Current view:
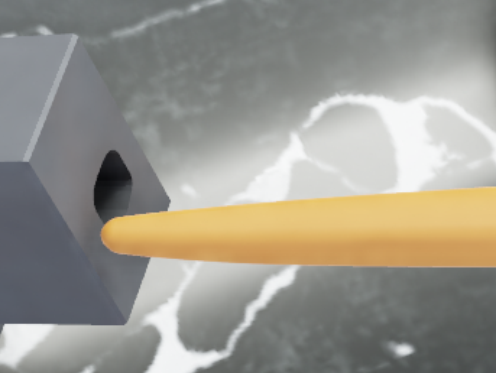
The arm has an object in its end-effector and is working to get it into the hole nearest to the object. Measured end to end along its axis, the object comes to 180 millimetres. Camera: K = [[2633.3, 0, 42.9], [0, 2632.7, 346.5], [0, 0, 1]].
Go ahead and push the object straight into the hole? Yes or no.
No. Tilt the object's rear end 9.1° towards the camera, pivoting on its leading end. Move the object 5 mm up in the image and 7 mm away from the camera. Then push it straight in.
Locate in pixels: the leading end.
(101,235)
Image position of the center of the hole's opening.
(113,192)
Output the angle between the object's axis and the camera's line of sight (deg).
70.8
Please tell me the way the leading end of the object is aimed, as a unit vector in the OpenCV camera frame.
[-0.94, 0.01, 0.35]
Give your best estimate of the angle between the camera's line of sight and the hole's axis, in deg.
61.9
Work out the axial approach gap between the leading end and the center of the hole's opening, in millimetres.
2
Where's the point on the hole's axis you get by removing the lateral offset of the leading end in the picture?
(128,192)
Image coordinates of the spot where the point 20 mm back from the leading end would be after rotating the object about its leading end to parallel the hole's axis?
(253,234)
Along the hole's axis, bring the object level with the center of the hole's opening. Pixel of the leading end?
(86,235)
